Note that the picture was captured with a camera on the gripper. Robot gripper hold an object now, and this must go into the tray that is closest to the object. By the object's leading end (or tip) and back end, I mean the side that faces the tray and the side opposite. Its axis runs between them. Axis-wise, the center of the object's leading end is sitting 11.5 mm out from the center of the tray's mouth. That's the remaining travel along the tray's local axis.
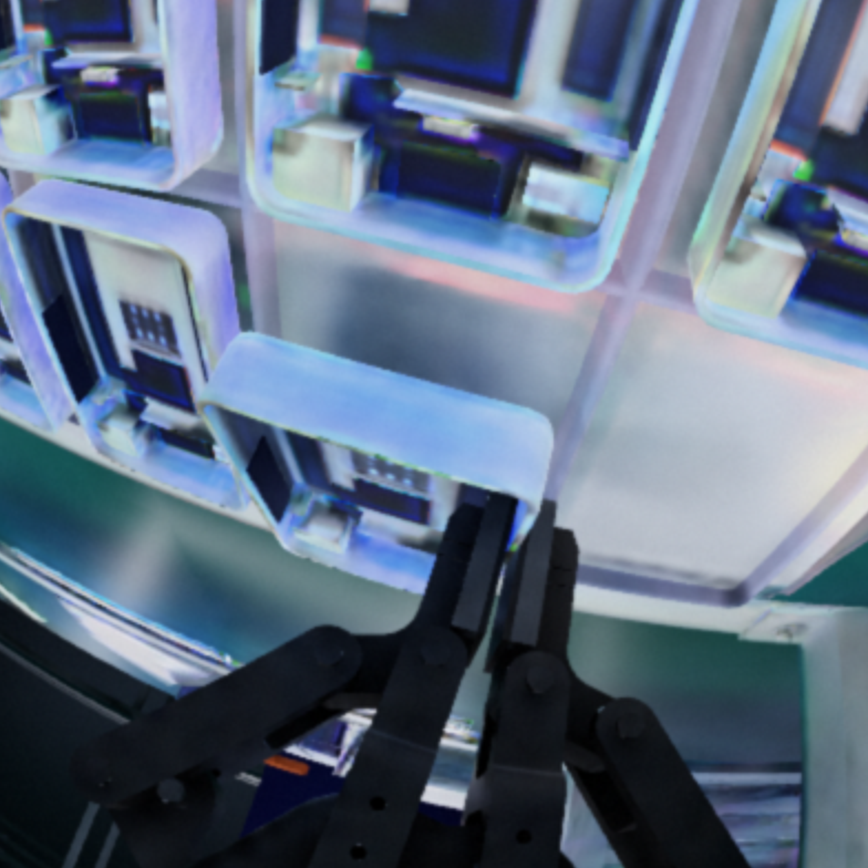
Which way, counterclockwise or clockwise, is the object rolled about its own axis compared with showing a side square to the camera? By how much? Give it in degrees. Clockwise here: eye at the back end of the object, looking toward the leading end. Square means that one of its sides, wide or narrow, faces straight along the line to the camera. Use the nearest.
Counterclockwise, 8°
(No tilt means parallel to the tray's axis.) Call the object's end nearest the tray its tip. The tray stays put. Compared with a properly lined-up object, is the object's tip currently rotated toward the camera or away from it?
The tip is rotated 12° toward the camera.
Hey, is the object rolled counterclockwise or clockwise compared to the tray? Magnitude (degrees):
0°
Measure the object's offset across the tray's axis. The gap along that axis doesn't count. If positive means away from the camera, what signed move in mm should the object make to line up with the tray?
-3.8 mm
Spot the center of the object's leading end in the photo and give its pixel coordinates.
(393, 473)
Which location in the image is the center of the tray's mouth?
(408, 433)
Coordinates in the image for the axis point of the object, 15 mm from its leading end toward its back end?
(375, 525)
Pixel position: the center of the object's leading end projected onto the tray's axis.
(396, 466)
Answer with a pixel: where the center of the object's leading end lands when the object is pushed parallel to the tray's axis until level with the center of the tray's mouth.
(405, 441)
